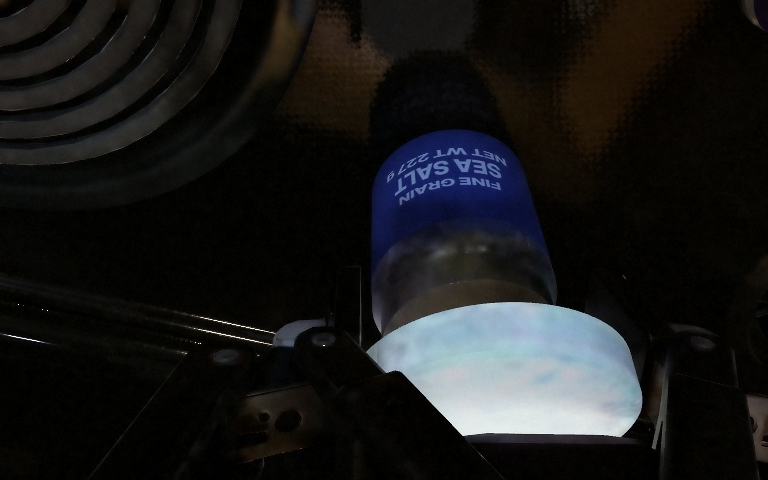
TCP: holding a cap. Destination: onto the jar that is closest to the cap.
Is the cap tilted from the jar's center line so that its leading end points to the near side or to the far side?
Near side

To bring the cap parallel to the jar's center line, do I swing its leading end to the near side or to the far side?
Far side

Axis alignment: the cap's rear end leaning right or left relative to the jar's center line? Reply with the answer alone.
Left

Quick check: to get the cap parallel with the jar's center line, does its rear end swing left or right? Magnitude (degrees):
2 deg right

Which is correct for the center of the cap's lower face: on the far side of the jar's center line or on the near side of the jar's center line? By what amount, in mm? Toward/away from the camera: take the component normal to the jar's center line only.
35 mm to the near side
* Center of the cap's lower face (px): (488, 380)
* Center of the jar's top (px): (470, 342)
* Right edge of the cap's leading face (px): (630, 364)
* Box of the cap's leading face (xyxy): [352, 301, 630, 437]
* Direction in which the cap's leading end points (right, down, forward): [-0.02, -0.75, 0.66]
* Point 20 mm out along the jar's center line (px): (479, 395)
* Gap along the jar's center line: 39 mm
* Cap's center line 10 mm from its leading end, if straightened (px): (495, 417)
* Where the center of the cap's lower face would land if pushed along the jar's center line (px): (467, 267)
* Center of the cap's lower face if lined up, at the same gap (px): (489, 454)
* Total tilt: 7 deg
